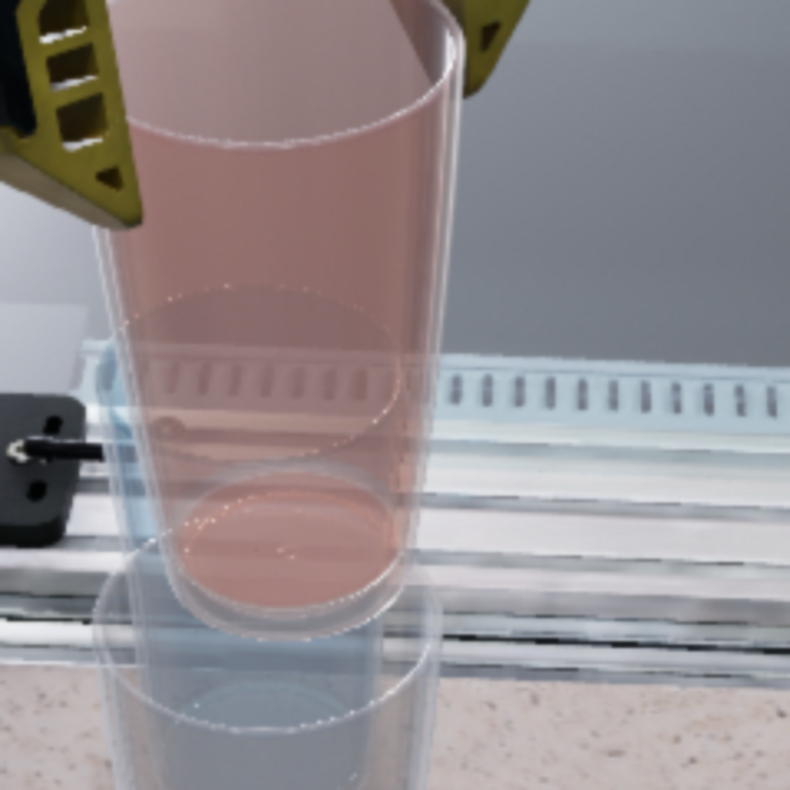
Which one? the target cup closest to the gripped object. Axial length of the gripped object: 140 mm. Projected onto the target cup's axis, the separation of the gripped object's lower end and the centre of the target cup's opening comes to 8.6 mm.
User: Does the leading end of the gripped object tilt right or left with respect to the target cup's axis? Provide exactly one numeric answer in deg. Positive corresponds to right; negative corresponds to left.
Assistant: +1
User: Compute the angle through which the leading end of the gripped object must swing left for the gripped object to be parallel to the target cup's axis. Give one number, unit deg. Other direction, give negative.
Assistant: +1
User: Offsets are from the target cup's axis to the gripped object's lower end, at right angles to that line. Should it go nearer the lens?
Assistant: Yes
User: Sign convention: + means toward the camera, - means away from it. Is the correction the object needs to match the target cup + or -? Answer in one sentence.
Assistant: The correction is +.
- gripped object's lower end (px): (289, 564)
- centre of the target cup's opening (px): (268, 615)
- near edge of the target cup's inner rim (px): (270, 727)
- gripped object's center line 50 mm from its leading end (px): (282, 394)
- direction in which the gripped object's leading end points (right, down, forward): [-0.01, 0.80, 0.60]
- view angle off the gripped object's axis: 51°
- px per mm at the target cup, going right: 4.2
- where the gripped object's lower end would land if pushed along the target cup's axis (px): (290, 592)
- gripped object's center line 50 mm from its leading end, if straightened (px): (286, 394)
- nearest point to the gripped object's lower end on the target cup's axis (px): (267, 587)
